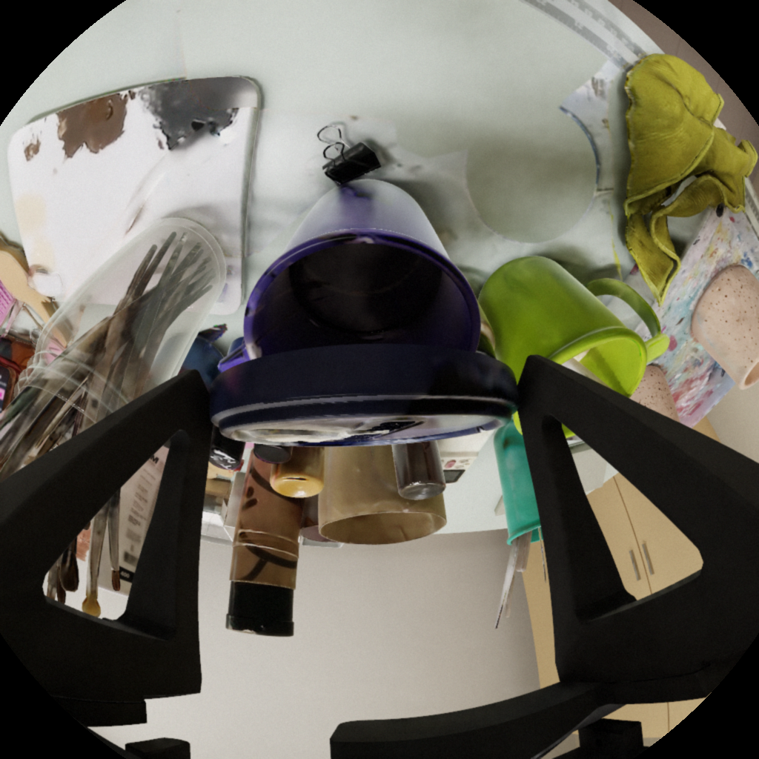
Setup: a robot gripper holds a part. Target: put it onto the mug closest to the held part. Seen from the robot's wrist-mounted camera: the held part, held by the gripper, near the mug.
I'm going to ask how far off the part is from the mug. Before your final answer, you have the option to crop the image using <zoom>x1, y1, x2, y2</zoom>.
<zoom>160, 80, 610, 530</zoom>
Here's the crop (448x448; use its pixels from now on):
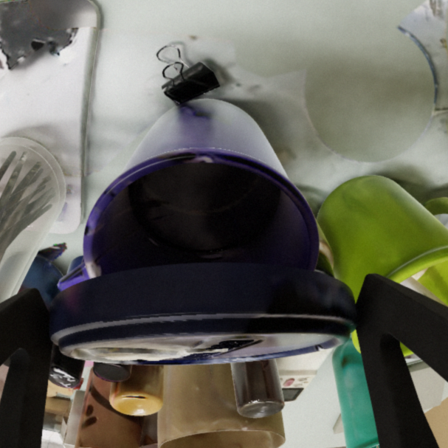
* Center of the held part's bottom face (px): (204, 318)
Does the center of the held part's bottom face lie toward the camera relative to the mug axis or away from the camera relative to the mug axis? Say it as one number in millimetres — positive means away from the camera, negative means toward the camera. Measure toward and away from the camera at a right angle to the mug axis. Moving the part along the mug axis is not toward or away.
-0.8
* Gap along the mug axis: 23.9 mm
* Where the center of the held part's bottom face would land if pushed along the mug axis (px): (202, 266)
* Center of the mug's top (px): (202, 267)
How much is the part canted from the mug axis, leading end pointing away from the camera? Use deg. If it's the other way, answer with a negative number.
-28
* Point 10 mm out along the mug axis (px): (202, 287)
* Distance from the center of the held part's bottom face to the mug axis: 0.8 mm
